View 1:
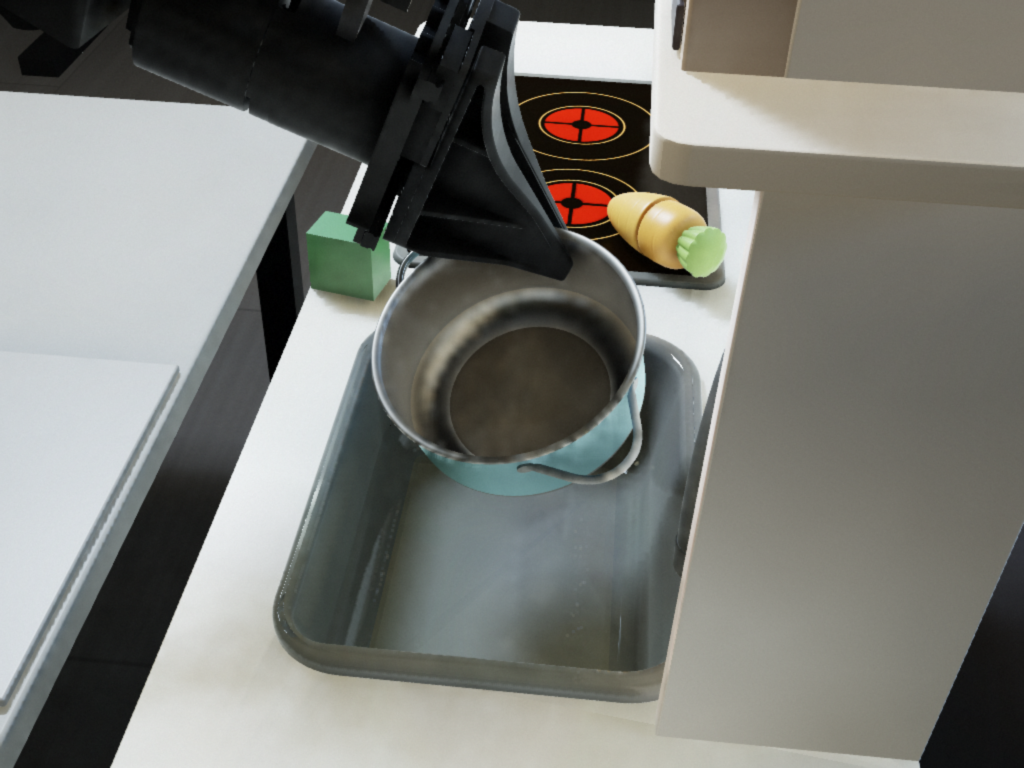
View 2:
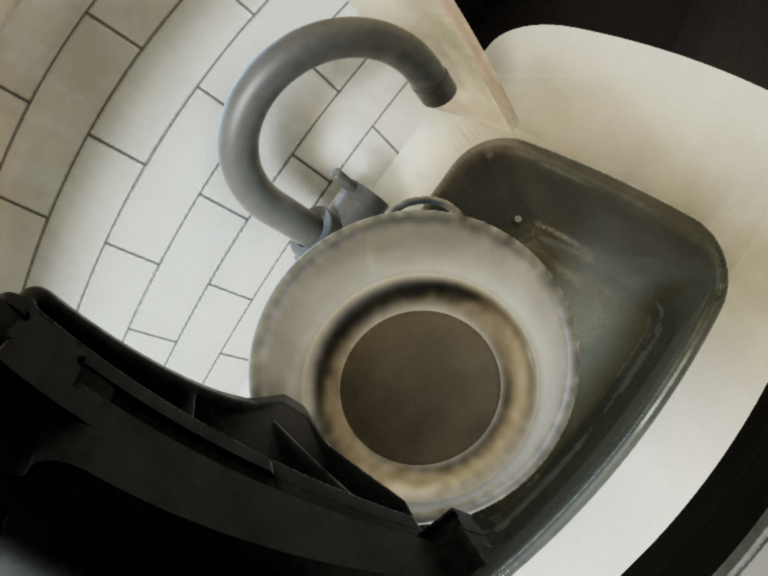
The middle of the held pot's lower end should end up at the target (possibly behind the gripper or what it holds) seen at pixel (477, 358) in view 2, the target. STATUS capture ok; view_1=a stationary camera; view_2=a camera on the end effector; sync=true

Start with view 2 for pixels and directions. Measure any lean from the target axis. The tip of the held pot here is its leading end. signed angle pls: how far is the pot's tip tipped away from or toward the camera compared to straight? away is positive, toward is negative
+20°
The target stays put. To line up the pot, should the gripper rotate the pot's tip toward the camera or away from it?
Rotate the tip 20° toward the camera.
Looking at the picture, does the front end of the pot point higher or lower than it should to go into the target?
lower
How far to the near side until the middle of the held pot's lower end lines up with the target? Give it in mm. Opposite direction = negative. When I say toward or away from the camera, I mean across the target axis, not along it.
15.1
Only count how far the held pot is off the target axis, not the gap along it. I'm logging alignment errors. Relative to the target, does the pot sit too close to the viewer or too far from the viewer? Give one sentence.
It sits too far from the viewer.
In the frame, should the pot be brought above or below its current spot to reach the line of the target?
Above
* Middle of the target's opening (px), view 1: [510, 467]
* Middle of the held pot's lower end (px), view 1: [529, 396]
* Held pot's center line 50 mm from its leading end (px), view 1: [506, 340]
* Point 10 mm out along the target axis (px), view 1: [510, 451]
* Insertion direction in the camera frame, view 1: [-0.02, 0.79, 0.62]
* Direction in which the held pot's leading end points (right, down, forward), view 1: [0.21, 0.50, 0.84]
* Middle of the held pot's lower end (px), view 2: [419, 384]
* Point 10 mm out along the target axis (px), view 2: [470, 355]
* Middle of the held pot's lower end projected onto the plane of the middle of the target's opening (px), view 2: [440, 388]
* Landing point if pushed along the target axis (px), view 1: [527, 434]
